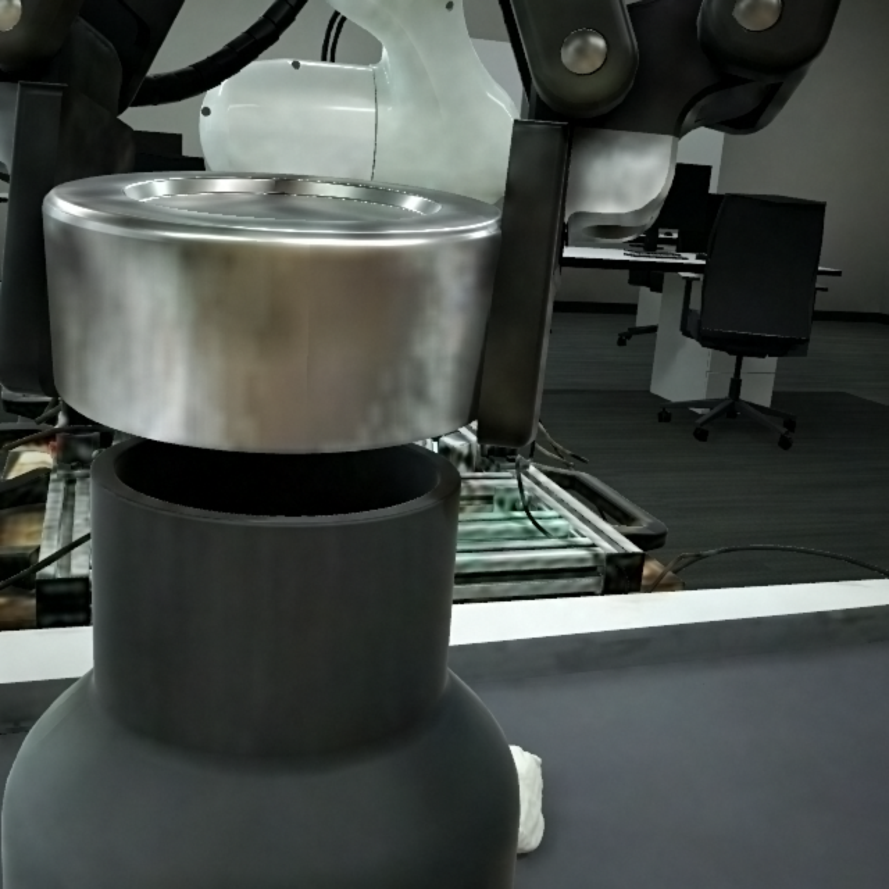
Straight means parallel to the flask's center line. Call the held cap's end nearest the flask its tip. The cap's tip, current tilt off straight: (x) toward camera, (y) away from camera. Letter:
y
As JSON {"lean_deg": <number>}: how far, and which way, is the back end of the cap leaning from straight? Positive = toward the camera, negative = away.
{"lean_deg": 5.5}
